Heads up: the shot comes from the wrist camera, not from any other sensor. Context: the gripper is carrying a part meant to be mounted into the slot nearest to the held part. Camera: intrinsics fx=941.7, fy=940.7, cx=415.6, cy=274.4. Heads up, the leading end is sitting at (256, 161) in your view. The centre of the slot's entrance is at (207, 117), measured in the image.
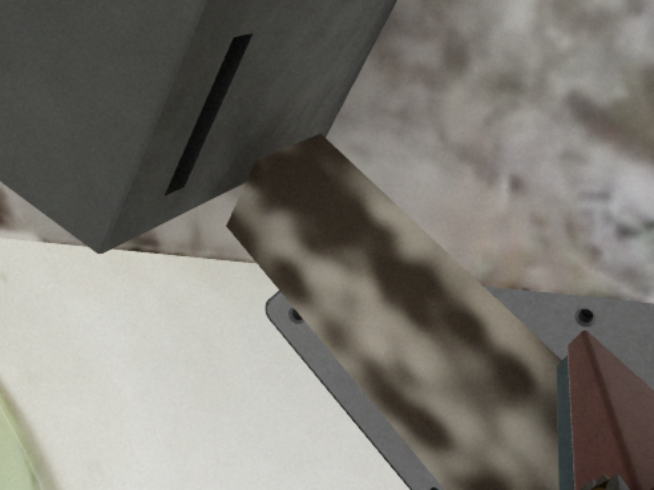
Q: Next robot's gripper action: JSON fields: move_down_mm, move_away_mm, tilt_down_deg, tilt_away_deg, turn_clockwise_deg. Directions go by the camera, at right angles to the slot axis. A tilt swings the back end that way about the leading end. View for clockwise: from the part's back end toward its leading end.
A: {"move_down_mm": -1.3, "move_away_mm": -20.8, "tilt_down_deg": -11, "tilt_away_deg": 6, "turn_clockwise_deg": -28}
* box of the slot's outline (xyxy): [164, 32, 253, 196]
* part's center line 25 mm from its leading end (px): (347, 258)
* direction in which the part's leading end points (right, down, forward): [-0.68, -0.71, 0.20]
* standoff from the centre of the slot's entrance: 4.3 mm
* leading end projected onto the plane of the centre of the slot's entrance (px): (238, 148)
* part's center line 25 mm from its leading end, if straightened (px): (366, 240)
